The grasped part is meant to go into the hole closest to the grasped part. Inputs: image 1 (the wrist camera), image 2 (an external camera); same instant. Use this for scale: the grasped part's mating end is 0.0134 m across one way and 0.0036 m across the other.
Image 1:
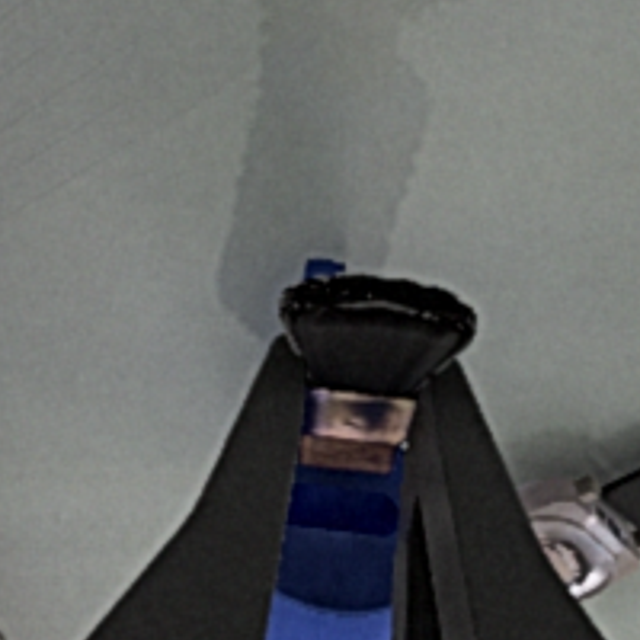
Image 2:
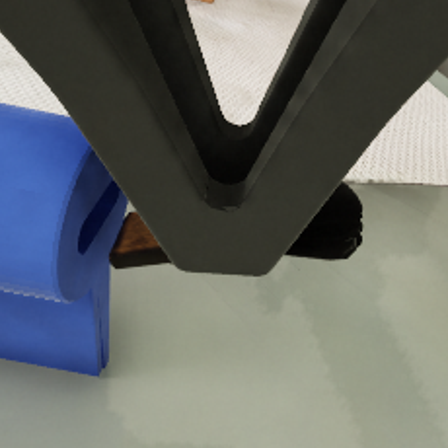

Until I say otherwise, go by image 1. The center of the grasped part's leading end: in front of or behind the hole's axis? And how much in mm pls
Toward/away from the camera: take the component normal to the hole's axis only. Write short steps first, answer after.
Image 1: leading end at [344, 459], hole at [333, 508]
Image 2: leading end at [119, 239], hole at [101, 211]
Let g be the gap along the axis, d the offset away from image 1's camera, and s the offset to the right in image 1
s ≈ -0.6 mm
In image 1 it looks 5.8 mm out along the axis: 0.64 g + 0.77 d = 5.8
In image 2 it looks 4.0 mm out along the axis: 0.95 g + 0.15 d - 0.27 s = 4.0
Solving: g = 3.3 mm, d = 4.8 mm
So: 4.8 mm behind
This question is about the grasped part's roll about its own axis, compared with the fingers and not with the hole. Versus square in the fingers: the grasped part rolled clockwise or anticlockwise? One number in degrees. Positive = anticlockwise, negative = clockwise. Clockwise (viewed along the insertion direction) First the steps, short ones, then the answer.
Across its leading end, its midline runs from [294, 453] to [395, 465]
Square in the fingers, that would run from [294, 453] to [394, 465]
So it's rolled about 0°
So: 0
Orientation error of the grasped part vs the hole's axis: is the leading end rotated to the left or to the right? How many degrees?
2° right
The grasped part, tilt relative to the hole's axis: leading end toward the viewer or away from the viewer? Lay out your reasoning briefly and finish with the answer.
If it were straight, the grasped part would be seen about 42° from end-on
It's seen about 23° from end-on
Its rear end leans 42 - 23 = 19° toward the viewer, so its leading end points away from the viewer
So: away
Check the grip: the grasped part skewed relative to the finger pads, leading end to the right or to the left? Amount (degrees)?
2° right
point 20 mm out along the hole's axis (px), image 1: [372, 394]
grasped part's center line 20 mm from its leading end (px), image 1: [361, 386]
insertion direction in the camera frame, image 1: [-0.19, 0.75, 0.64]
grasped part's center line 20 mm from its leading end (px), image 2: [237, 225]
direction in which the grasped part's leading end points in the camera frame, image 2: [-0.99, 0.13, 0.03]
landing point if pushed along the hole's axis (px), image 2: [100, 235]
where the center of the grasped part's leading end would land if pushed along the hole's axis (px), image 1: [338, 477]
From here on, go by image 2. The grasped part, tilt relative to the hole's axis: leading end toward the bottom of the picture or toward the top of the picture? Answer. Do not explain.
down
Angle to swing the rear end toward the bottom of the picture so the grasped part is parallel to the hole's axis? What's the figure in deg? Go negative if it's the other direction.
17
